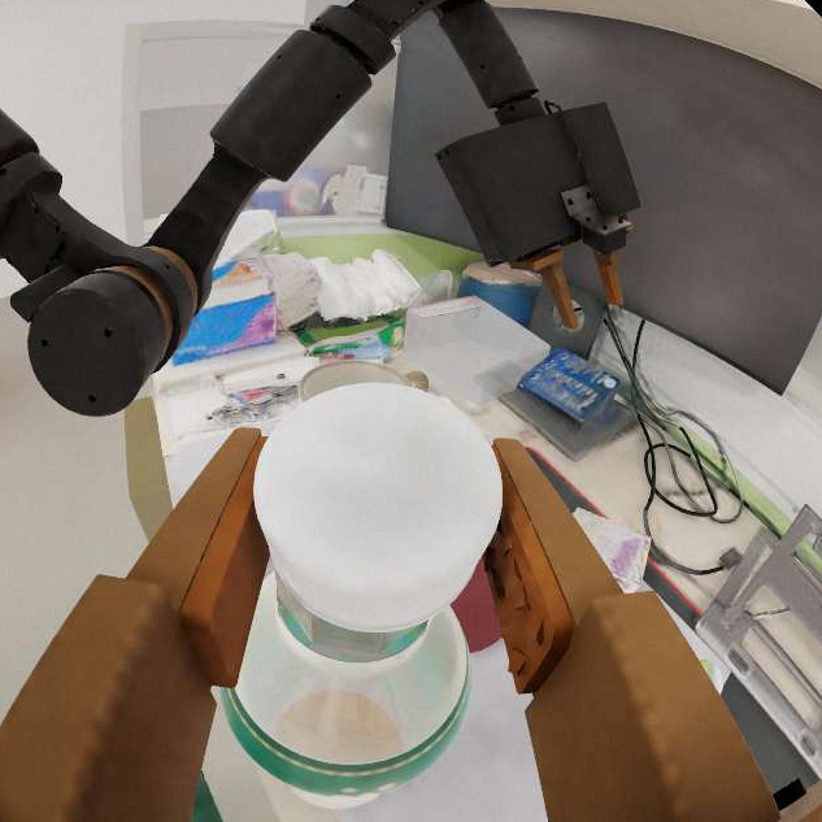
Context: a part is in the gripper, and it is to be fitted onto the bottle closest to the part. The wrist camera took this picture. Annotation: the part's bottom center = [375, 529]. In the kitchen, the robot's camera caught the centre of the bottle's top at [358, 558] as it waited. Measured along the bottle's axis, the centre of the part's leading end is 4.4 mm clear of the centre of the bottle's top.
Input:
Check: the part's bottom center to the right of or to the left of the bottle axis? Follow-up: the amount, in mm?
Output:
2 mm right
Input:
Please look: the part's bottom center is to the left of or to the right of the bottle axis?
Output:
Right
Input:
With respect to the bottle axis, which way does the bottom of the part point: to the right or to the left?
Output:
Right
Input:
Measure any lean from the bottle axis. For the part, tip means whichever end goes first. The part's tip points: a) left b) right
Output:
b
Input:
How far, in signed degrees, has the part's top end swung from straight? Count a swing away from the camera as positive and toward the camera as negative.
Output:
-15°
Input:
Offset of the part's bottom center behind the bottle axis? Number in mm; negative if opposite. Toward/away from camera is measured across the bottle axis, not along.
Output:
2
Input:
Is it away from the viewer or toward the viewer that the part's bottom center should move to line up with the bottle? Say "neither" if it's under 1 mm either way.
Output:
Toward
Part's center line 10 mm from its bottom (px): [377, 495]
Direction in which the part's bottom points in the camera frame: [-0.04, 0.58, 0.82]
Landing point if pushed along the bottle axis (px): [372, 547]
